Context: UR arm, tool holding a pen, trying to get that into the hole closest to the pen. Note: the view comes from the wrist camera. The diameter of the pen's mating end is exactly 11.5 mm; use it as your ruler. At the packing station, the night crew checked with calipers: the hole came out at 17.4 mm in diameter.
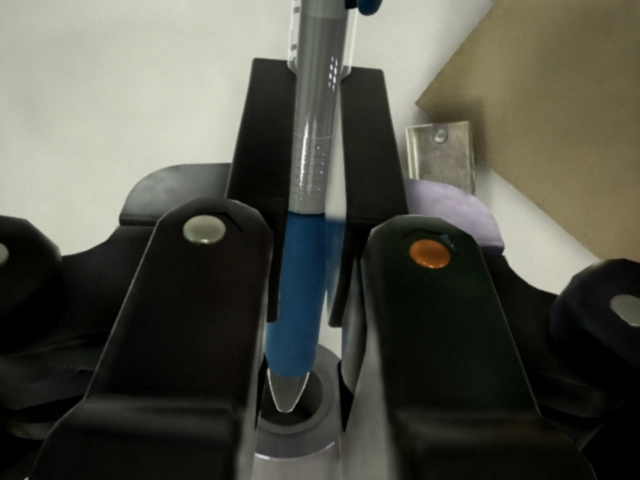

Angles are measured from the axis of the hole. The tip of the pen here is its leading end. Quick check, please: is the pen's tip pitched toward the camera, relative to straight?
Yes
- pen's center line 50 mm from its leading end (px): [304, 222]
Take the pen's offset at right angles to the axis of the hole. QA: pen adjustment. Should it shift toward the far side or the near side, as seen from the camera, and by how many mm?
Far side, 4 mm
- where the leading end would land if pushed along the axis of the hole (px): [284, 407]
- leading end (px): [284, 406]
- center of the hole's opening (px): [286, 392]
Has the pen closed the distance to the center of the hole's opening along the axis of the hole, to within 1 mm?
yes
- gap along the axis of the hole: 0 mm
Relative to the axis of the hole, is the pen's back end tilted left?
no
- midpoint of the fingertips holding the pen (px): [312, 119]
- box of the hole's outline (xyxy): [249, 361, 323, 425]
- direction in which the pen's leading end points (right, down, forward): [-0.11, 0.83, 0.55]
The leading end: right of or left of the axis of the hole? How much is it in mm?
0 mm
